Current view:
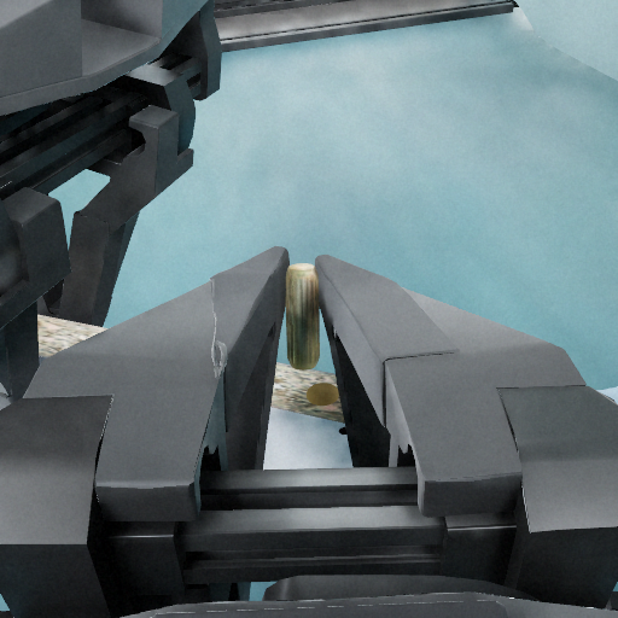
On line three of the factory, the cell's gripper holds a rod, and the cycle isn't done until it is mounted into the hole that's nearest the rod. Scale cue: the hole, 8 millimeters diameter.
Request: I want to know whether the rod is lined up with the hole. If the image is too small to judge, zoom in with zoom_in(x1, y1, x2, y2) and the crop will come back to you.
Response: zoom_in(230, 250, 440, 460)
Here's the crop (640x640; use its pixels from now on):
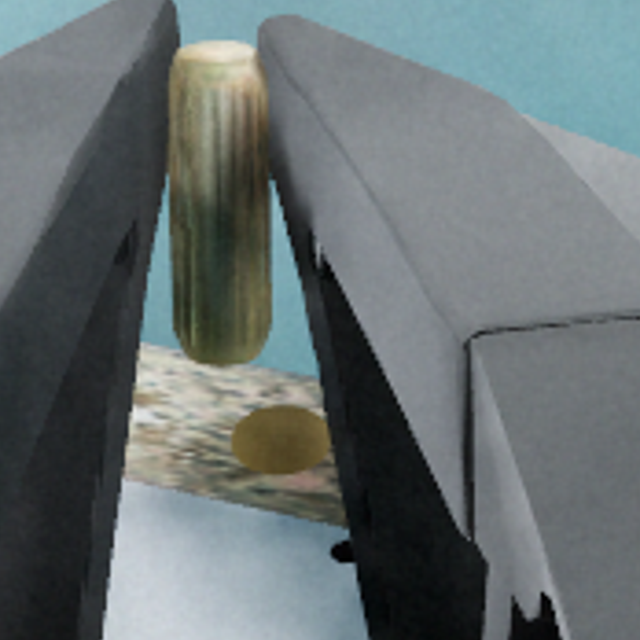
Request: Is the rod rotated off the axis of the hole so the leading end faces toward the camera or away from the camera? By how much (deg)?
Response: 17 deg toward
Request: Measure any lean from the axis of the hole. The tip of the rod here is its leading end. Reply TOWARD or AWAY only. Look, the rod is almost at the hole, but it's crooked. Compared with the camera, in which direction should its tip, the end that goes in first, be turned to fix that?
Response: AWAY
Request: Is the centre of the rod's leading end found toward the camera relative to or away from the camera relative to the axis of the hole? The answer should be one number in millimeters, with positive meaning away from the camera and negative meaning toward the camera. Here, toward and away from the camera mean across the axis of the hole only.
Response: 2.8
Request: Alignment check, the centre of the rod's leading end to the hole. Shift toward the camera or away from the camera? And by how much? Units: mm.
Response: 2.8 mm toward
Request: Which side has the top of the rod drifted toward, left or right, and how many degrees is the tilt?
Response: Right, 3°
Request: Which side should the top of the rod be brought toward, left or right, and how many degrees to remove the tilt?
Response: Left, 3°
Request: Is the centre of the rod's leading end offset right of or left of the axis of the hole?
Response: left
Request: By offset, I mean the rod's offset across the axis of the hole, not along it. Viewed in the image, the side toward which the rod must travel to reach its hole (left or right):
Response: Right
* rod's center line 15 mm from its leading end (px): [219, 172]
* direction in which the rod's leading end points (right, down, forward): [0.02, 0.95, 0.32]
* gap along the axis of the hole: 7.1 mm
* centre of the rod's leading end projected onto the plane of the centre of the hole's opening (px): [229, 420]
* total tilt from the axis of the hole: 18 deg
